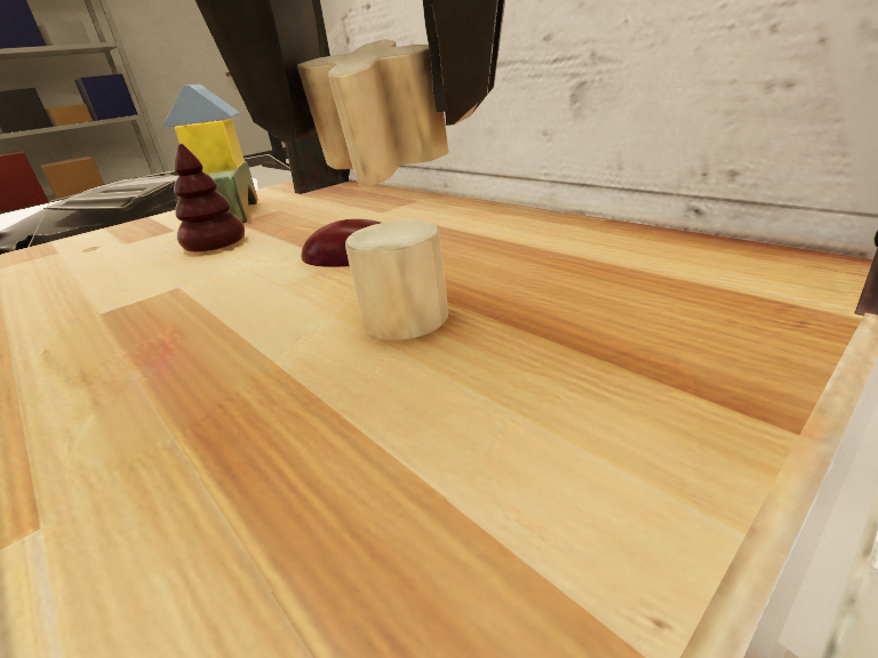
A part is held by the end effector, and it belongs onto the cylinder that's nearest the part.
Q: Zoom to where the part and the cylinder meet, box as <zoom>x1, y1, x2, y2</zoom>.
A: <zoom>240, 0, 570, 330</zoom>
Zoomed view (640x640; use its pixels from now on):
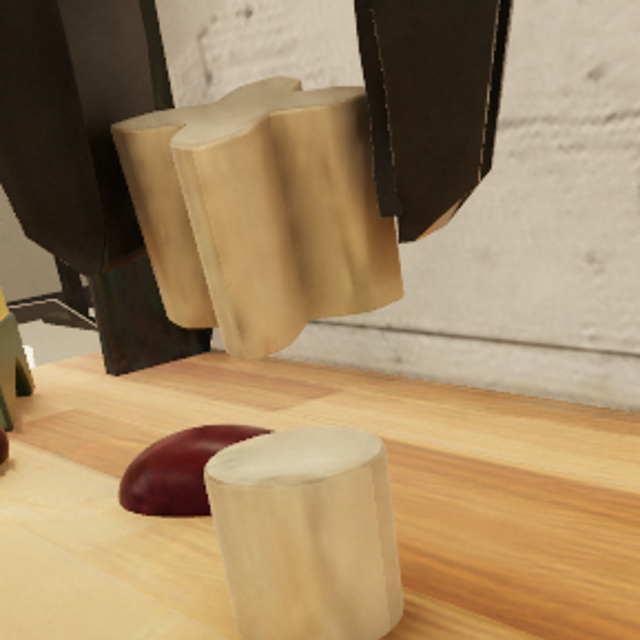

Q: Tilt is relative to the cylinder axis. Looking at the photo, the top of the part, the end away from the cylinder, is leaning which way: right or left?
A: left

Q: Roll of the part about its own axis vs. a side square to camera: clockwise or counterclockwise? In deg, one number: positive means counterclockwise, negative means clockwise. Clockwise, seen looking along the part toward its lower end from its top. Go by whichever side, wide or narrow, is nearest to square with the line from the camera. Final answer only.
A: 26

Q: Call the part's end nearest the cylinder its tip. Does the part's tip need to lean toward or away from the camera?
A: It needs to lean toward the camera.

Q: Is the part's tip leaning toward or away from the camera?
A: It's leaning away from the camera.

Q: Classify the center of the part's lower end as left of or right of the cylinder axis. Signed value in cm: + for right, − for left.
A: 0.2

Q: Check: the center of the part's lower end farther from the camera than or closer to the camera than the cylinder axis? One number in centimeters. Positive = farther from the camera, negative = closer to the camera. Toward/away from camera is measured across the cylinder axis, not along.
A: -1.0

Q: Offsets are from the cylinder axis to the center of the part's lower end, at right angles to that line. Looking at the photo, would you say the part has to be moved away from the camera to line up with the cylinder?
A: Yes

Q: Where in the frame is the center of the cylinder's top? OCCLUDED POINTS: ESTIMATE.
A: [294, 452]

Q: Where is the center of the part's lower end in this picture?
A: [283, 308]

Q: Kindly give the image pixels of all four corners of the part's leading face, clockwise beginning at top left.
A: [164, 318], [314, 260], [410, 297], [246, 366]

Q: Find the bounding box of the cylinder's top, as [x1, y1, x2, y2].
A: [202, 424, 385, 485]

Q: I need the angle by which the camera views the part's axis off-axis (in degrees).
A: 70 deg

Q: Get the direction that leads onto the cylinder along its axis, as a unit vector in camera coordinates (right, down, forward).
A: [0.11, 0.87, 0.48]

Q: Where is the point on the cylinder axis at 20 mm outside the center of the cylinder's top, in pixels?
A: [272, 321]

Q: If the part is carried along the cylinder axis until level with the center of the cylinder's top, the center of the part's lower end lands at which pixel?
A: [309, 470]
